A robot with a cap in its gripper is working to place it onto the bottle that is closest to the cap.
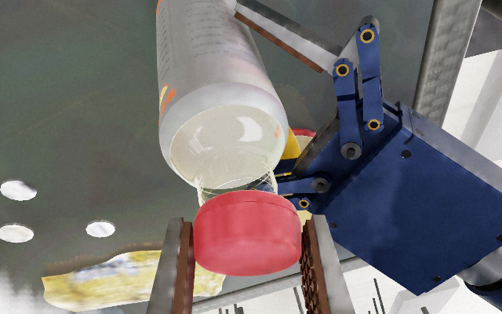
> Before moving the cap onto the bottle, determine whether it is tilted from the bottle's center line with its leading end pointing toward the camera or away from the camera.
toward
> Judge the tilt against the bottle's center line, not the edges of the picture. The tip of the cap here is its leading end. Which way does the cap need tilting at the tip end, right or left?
Left
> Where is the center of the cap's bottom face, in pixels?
(246, 214)
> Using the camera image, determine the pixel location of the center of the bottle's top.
(240, 203)
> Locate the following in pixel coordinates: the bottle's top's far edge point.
(245, 223)
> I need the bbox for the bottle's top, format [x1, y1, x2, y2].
[202, 177, 277, 225]
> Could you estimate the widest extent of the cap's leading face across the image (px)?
99 px
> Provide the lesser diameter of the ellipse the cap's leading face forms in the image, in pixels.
47 px
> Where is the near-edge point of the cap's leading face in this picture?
(240, 188)
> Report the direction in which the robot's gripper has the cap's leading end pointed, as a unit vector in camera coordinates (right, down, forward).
[-0.03, -0.80, 0.60]
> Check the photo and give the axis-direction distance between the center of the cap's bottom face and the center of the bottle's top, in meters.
0.0056 m
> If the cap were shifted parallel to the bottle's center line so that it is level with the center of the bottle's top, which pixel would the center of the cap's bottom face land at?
(244, 202)
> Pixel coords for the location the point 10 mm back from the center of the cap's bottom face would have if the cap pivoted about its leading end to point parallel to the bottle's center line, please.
(252, 237)
